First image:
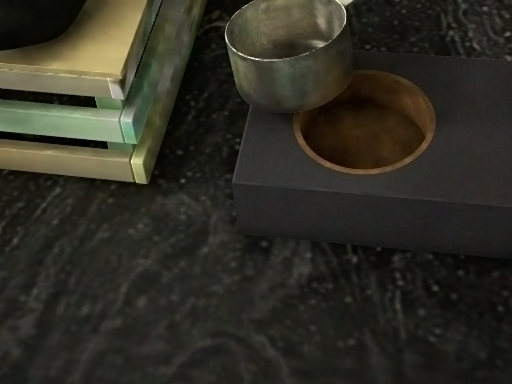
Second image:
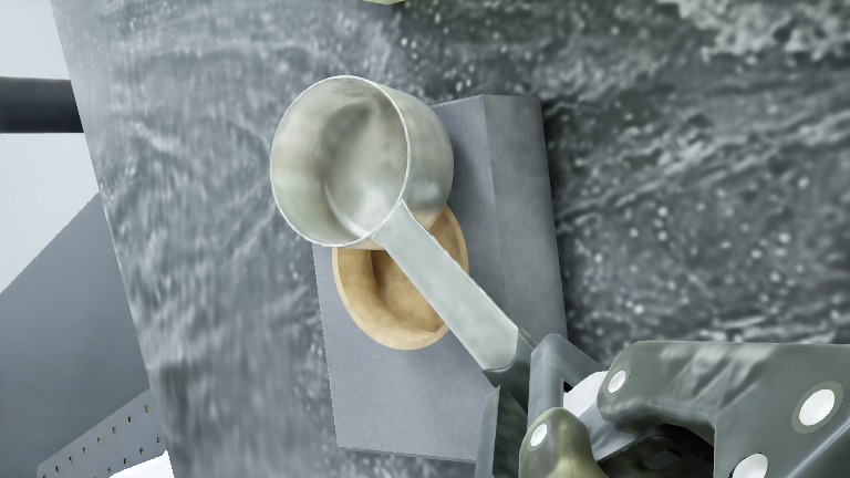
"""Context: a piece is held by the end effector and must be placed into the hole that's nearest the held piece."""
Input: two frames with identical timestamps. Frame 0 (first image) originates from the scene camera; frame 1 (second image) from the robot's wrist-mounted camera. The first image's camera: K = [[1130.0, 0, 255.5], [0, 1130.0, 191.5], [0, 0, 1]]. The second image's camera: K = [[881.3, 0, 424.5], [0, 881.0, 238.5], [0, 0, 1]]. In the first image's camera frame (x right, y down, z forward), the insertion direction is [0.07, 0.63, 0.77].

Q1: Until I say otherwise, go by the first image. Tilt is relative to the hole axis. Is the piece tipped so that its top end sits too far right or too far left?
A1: left
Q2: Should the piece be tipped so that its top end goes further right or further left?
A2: right
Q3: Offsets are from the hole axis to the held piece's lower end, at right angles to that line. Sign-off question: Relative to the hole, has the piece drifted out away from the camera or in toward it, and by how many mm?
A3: Out away from the camera, 12.5 mm
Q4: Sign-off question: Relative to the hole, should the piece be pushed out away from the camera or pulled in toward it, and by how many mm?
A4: In toward the camera, 12.5 mm
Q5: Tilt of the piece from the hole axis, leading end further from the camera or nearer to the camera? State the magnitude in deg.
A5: 9.3 degrees nearer
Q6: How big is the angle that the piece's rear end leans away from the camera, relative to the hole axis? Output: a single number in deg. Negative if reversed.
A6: +9.3
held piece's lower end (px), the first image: (296, 80)
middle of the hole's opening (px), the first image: (363, 119)
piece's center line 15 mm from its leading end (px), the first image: (289, 45)
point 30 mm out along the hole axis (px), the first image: (364, 58)
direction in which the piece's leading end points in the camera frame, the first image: [0.18, 0.74, 0.65]
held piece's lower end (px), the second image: (389, 171)
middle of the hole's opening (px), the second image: (396, 262)
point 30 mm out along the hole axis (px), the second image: (321, 276)
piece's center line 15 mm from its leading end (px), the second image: (357, 165)
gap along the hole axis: 8.6 mm
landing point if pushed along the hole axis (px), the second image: (409, 170)
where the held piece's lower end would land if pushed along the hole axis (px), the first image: (297, 96)
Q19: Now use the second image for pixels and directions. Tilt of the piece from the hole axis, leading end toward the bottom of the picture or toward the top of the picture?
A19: down
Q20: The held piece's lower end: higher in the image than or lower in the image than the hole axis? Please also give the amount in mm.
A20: 25.1 mm higher
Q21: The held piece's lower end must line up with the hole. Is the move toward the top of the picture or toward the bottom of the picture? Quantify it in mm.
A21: 25.1 mm down
